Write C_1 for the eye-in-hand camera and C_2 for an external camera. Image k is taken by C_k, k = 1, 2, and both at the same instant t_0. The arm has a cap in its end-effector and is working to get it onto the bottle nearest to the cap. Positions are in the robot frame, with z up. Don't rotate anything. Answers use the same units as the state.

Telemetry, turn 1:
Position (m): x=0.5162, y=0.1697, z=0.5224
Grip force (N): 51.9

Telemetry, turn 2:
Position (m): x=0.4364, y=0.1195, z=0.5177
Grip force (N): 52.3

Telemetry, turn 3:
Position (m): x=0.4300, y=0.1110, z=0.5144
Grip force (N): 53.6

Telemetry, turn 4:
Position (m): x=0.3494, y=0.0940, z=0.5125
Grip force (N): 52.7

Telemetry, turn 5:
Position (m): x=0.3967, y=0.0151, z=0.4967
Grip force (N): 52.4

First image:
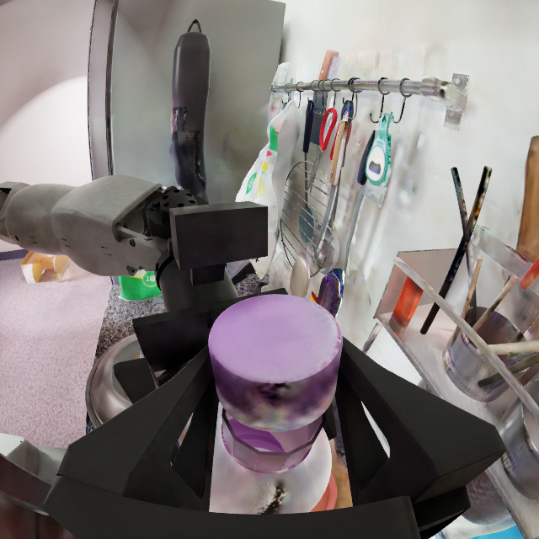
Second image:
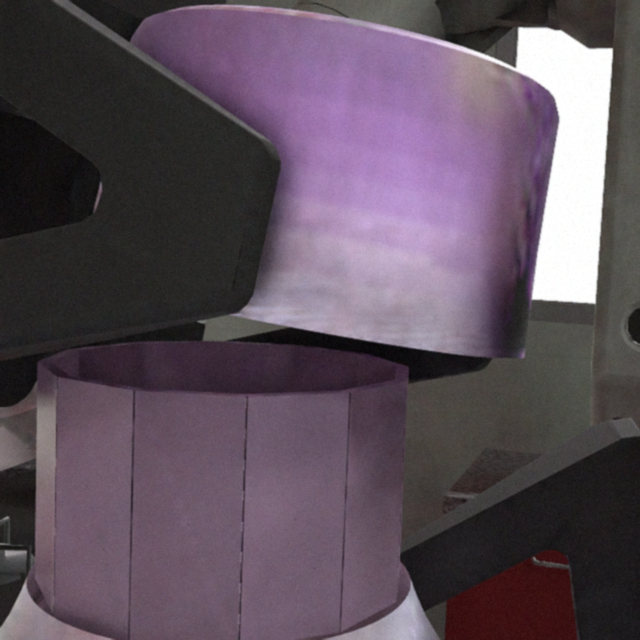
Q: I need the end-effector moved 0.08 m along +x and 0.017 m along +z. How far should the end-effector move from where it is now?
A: x=0.0800, y=0.0000, z=0.0170
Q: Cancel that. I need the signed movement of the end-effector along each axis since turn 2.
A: x=-0.0397, y=-0.1044, z=-0.0210
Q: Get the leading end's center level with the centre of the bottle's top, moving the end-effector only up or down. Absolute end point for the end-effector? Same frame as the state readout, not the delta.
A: x=0.3967, y=0.0151, z=0.4906
